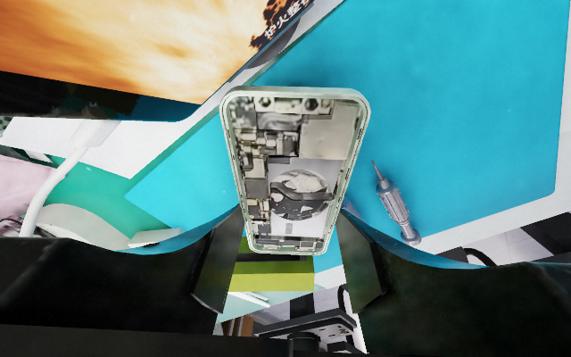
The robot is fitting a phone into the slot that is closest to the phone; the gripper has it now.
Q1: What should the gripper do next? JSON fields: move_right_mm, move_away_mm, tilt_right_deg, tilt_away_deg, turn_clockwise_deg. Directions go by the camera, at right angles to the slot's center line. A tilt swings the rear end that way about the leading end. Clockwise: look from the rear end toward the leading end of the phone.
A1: {"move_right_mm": -23.6, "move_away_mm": 6.1, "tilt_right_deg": -4, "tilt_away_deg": 7, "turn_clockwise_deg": -1}
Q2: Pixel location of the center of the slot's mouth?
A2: (263, 257)
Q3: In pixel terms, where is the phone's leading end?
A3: (287, 250)
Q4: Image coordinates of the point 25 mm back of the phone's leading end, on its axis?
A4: (288, 236)
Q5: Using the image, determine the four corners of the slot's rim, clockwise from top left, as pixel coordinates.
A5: (229, 253), (299, 252), (299, 260), (227, 261)
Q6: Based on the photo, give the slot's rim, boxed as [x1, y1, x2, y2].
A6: [227, 252, 299, 261]
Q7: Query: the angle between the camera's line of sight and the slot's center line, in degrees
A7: 33
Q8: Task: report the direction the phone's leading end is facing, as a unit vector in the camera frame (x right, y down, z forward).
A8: [-0.02, 0.75, 0.67]
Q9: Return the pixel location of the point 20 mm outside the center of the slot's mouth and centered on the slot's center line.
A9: (260, 245)
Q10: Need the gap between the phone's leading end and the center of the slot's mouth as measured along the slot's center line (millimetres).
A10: 11.0
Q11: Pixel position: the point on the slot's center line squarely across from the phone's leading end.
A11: (262, 250)
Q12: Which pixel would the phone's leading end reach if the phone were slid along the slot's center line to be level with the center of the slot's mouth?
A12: (287, 257)
